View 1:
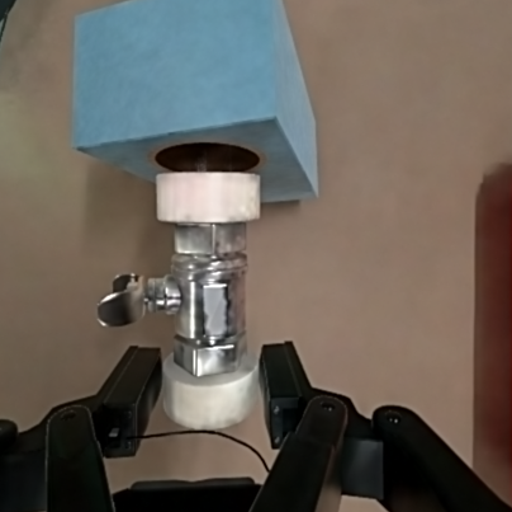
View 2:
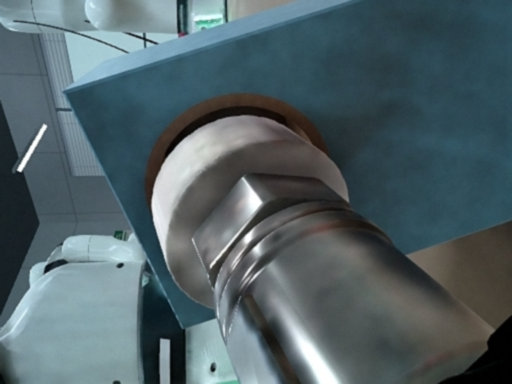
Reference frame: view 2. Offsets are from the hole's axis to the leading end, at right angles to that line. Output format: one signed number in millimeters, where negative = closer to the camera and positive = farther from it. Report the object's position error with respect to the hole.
-0.9
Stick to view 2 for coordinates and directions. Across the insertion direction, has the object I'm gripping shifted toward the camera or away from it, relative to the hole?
It has shifted toward the camera.
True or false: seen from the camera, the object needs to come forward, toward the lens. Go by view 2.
False
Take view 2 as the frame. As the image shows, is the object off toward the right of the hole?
No
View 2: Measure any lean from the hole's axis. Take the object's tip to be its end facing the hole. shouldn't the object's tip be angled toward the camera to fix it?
no
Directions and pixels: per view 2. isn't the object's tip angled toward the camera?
yes
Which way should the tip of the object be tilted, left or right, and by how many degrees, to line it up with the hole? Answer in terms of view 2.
Right, 11 degrees
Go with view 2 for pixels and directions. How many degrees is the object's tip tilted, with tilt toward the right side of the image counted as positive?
-11°
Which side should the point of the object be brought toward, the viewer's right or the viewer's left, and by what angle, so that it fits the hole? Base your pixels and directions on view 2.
The viewer's right, 11°
